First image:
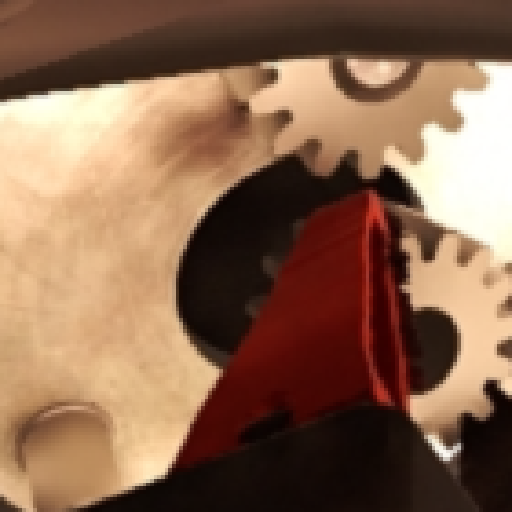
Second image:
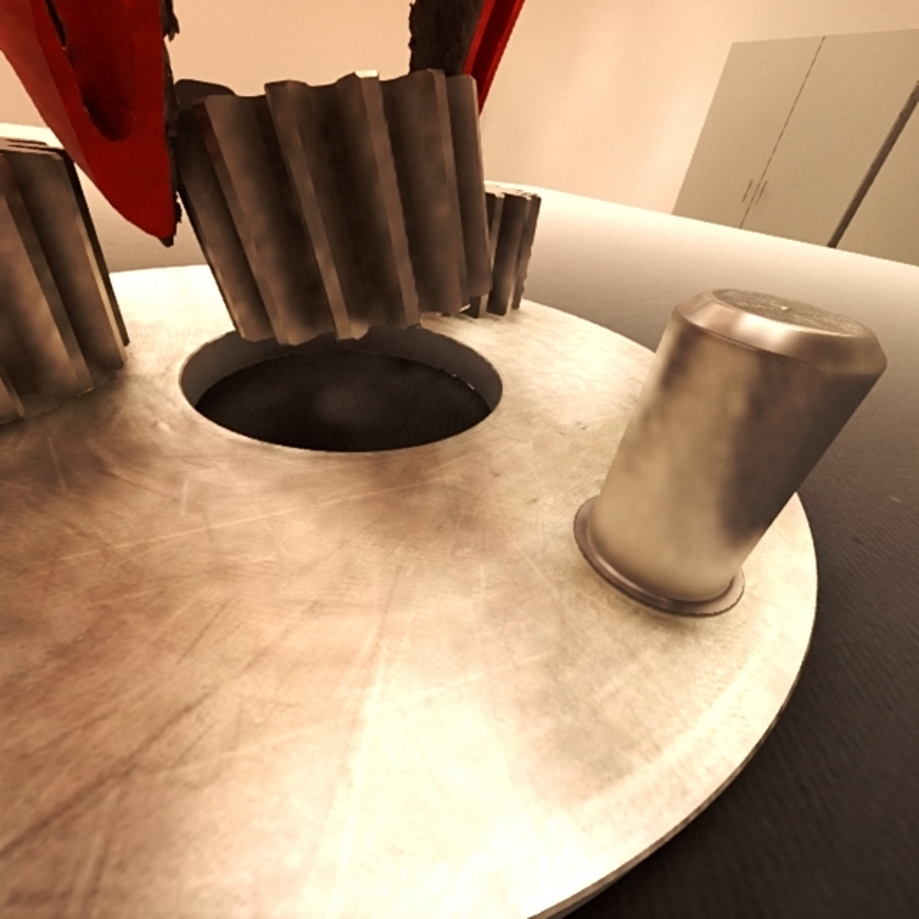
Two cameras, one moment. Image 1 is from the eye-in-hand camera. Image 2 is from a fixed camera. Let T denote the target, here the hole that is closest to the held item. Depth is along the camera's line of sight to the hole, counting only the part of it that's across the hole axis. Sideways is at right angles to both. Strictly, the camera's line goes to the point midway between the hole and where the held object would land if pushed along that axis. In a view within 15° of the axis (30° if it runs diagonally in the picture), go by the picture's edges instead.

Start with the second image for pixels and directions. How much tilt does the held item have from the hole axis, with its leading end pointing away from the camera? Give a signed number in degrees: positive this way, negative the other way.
-4
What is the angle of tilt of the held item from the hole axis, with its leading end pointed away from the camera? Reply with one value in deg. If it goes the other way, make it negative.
-4
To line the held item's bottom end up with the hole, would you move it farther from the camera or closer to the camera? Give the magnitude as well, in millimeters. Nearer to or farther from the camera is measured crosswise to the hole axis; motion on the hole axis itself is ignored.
Closer, 5.3 mm
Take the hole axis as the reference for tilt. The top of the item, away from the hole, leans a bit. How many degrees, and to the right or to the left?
14° to the left
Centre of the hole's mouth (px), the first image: (309, 270)
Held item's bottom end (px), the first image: (351, 305)
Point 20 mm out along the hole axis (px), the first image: (347, 328)
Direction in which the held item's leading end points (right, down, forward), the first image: [-0.54, -0.19, 0.82]
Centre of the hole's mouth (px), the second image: (353, 366)
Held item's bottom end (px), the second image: (367, 300)
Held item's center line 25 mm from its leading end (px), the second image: (323, 112)
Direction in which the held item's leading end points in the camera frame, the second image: [0.13, 0.82, 0.55]
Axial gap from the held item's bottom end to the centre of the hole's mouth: 9.5 mm
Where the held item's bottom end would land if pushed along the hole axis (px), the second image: (367, 354)
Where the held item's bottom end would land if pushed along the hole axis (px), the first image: (333, 278)
